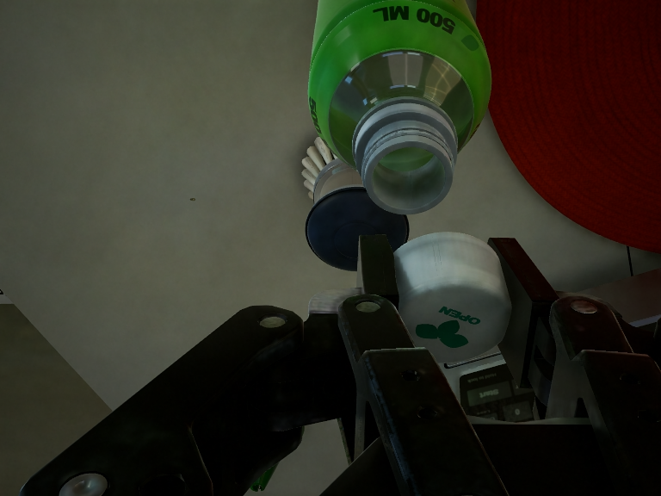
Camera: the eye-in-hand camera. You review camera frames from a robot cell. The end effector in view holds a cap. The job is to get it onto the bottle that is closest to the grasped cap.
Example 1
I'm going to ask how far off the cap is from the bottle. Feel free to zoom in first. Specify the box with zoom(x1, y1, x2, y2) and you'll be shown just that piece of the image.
zoom(290, 40, 590, 340)
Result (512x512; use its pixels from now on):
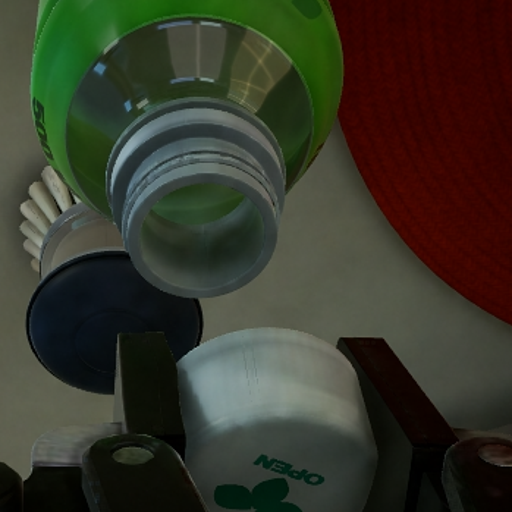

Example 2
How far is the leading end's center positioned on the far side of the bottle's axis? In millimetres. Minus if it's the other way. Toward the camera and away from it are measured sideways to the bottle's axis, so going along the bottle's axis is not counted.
+6.3

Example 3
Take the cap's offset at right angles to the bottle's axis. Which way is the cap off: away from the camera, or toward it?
away
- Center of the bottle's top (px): (202, 239)
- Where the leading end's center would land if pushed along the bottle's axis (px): (235, 265)
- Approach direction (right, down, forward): [0.03, -0.62, 0.78]
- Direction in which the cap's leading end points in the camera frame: [-0.01, -0.68, 0.73]
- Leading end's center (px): (255, 399)
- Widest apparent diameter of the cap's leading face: 206 px
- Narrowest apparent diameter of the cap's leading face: 142 px

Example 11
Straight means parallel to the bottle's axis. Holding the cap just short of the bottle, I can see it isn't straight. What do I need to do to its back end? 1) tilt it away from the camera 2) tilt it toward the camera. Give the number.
2

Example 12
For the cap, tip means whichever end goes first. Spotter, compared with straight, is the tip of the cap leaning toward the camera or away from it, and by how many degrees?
Toward the camera, 5°
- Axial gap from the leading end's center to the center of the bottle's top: 35.2 mm

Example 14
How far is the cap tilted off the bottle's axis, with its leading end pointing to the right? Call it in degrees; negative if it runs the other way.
-1
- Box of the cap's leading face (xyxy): [154, 323, 358, 467]
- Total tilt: 5°
